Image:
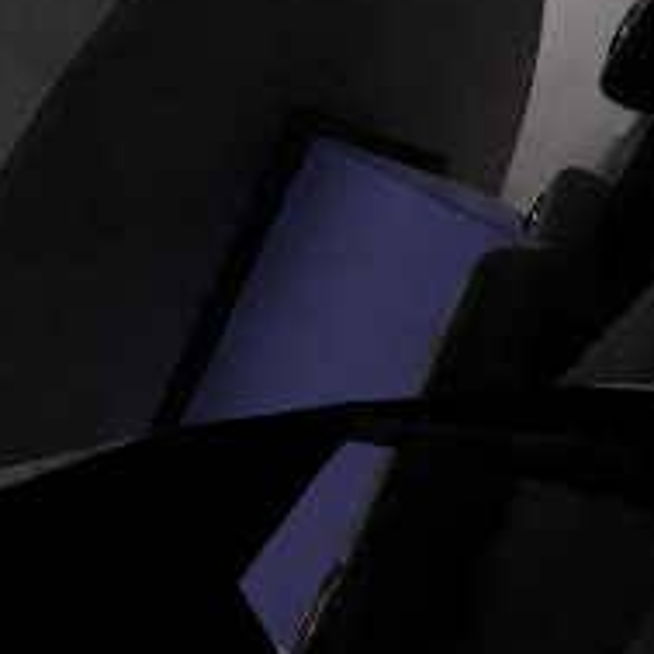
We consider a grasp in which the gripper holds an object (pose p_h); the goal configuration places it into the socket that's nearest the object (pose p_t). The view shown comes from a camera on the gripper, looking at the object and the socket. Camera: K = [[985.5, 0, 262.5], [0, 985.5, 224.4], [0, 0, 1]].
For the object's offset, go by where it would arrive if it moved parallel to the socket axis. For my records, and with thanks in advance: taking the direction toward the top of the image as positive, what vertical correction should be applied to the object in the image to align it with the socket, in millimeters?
+1.3 mm
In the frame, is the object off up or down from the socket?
down
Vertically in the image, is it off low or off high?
Low
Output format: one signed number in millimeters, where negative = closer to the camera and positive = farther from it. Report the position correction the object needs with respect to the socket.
-4.0
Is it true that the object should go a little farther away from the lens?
No
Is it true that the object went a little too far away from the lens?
Yes
